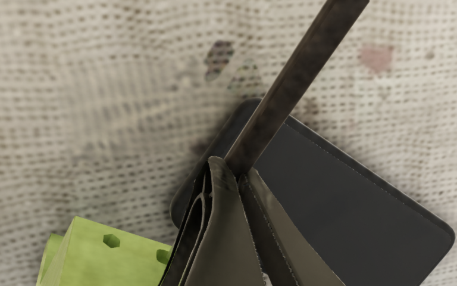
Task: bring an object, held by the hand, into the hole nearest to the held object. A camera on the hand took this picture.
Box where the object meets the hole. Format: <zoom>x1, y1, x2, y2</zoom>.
<zoom>130, 186, 230, 286</zoom>
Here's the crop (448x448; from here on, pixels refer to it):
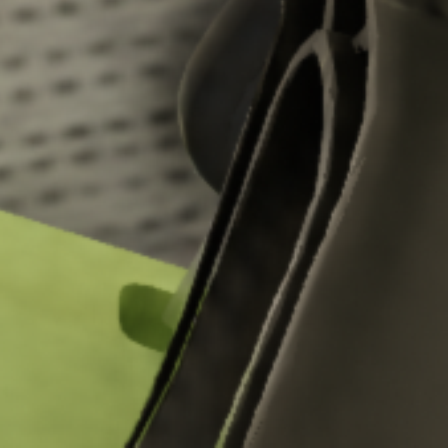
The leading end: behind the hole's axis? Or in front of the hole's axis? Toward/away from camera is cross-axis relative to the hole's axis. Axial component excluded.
In front
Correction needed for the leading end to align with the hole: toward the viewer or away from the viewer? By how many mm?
2.3 mm away
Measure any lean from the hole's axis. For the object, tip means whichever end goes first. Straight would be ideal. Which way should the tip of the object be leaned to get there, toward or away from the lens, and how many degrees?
Toward the lens, 12°
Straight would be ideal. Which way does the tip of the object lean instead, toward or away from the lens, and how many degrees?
Away from the lens, 12°
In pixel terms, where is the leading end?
(193, 324)
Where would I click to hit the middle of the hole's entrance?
(165, 321)
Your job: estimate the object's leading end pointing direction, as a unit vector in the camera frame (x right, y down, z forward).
[-0.43, 0.68, 0.60]
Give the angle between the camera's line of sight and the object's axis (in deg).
38
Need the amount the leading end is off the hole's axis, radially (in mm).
3.0
